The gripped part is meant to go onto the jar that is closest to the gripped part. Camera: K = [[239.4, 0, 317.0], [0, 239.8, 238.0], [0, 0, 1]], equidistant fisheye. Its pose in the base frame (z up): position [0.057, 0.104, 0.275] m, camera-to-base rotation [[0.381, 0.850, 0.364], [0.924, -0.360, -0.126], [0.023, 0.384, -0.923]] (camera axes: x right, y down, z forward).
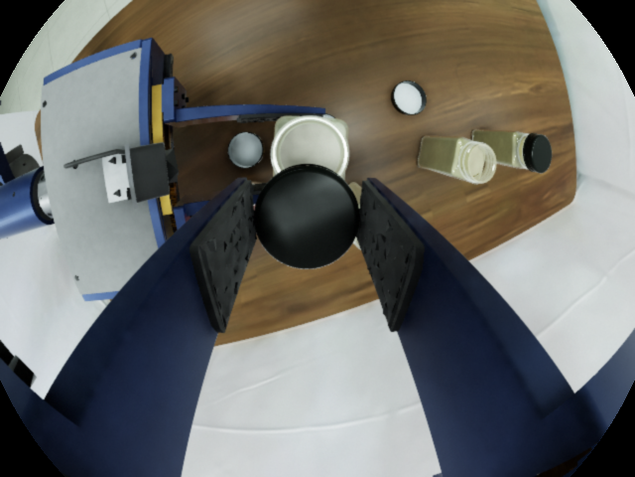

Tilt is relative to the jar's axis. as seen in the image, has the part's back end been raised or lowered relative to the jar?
it's been raised.

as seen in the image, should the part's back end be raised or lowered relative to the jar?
it should be lowered.

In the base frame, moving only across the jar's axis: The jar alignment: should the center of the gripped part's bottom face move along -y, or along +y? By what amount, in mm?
+y, 10.2 mm

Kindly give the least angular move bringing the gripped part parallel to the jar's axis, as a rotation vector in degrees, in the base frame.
[2, 5, 0]

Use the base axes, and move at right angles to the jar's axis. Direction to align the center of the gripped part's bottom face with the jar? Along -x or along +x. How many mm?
-x, 21.4 mm

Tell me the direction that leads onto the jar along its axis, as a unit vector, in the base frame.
[0.00, 0.00, -1.00]

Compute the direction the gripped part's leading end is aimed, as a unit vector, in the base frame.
[0.08, -0.04, -1.00]

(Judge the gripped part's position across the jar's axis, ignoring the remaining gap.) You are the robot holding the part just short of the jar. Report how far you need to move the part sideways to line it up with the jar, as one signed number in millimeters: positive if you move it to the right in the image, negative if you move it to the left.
+1.3 mm

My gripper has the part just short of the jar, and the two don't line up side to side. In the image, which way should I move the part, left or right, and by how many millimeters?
Right, 1.3 mm

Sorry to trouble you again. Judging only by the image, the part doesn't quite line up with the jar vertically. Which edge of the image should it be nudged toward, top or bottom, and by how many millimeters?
Top, 23.7 mm

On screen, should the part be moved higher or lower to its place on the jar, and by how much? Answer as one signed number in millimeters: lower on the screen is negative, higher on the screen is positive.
+23.7 mm
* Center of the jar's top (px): (310, 154)
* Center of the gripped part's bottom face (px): (307, 213)
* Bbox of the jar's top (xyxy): [271, 116, 348, 192]
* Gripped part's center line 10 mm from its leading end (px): (306, 219)
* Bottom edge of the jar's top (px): (310, 192)
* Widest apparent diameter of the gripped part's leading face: 98 px
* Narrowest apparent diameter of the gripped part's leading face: 95 px
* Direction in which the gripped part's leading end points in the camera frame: [-0.03, -0.30, 0.95]

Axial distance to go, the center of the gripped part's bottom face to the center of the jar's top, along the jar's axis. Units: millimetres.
Unclear when looking along the axis: probably 10 to 22 mm. A look from the side would help.
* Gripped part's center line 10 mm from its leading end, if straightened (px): (306, 221)
